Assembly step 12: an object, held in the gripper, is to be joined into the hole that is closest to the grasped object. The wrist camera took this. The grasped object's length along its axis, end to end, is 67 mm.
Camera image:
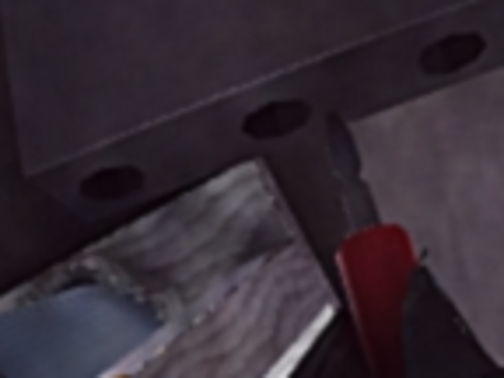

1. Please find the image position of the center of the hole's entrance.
(277, 119)

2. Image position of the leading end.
(330, 113)

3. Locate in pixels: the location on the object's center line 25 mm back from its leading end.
(362, 212)

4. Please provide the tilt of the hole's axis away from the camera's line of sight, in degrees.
61.5

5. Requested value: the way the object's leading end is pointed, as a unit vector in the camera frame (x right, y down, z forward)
[-0.26, -0.85, 0.47]

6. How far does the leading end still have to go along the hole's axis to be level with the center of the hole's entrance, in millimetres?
2.6 mm

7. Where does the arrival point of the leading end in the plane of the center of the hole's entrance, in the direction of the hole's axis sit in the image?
(327, 102)

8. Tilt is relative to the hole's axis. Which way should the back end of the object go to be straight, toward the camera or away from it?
Away from the camera, by 5.9°.

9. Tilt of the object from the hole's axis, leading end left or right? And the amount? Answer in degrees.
0.6° right

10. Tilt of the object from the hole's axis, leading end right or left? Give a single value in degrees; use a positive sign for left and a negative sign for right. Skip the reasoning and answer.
-0.6

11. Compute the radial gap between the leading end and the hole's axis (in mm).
11.4
